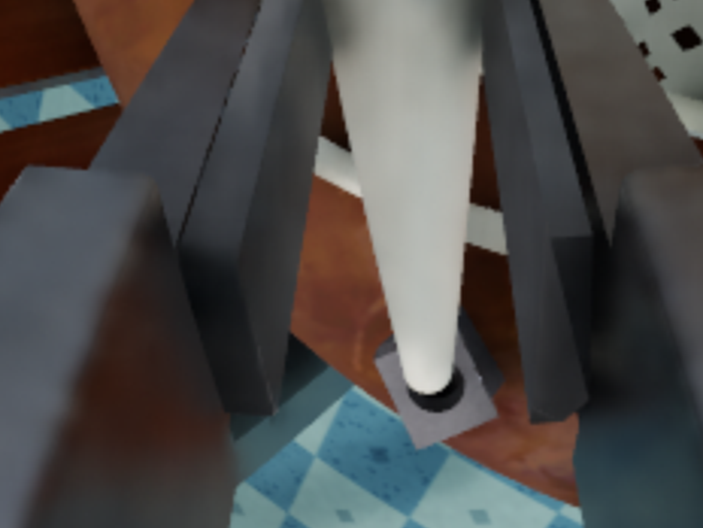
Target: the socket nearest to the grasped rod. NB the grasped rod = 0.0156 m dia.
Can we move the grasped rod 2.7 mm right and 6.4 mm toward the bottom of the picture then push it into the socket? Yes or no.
No. Tilt the grasped rod's back end 19° toward the bottom of the picture, pivoting on its leading end. Then make that move, and push it straight in.

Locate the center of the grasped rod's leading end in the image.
(427, 370)

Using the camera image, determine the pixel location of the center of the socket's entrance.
(436, 385)

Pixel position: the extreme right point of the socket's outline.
(465, 385)

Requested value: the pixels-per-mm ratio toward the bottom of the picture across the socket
2.8

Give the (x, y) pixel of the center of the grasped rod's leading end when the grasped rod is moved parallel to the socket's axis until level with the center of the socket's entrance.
(427, 368)

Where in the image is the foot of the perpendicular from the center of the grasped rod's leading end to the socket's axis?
(436, 388)
